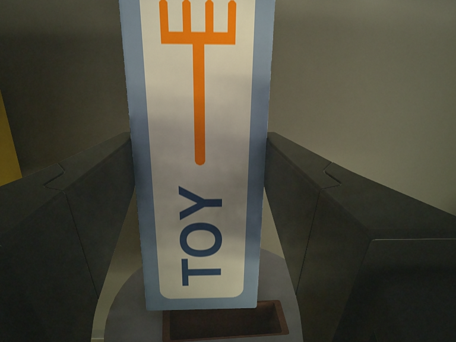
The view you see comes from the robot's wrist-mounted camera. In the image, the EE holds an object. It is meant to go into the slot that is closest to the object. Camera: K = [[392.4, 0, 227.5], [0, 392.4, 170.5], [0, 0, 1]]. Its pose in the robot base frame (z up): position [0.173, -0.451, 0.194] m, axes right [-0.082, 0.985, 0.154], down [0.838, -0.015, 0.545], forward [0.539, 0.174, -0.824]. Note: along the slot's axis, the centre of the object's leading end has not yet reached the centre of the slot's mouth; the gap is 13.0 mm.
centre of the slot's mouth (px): (224, 319)
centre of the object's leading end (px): (202, 298)
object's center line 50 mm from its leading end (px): (200, 185)
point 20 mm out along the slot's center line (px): (229, 287)
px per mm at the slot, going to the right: 2.4
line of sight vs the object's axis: 48 degrees
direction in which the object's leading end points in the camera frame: [-0.02, 0.91, 0.41]
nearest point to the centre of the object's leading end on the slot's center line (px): (227, 299)
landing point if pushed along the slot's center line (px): (200, 319)

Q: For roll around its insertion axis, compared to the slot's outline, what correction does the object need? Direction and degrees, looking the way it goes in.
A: Counterclockwise 5°

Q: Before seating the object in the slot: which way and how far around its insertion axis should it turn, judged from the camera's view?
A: counterclockwise 5°

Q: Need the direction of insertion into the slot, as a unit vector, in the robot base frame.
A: [1.00, 0.00, 0.00]

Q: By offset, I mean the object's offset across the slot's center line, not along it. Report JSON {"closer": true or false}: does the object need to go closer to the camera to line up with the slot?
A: {"closer": false}

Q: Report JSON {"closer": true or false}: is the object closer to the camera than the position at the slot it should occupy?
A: {"closer": true}

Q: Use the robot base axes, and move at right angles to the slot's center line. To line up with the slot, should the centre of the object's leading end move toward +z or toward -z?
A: +z

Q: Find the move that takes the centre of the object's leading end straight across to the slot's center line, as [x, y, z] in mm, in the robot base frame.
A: [0.0, 10.0, 1.0]

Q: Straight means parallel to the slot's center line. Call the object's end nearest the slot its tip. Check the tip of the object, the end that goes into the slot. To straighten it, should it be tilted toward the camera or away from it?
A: Away from it

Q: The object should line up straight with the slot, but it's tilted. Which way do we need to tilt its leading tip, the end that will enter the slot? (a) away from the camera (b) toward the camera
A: a
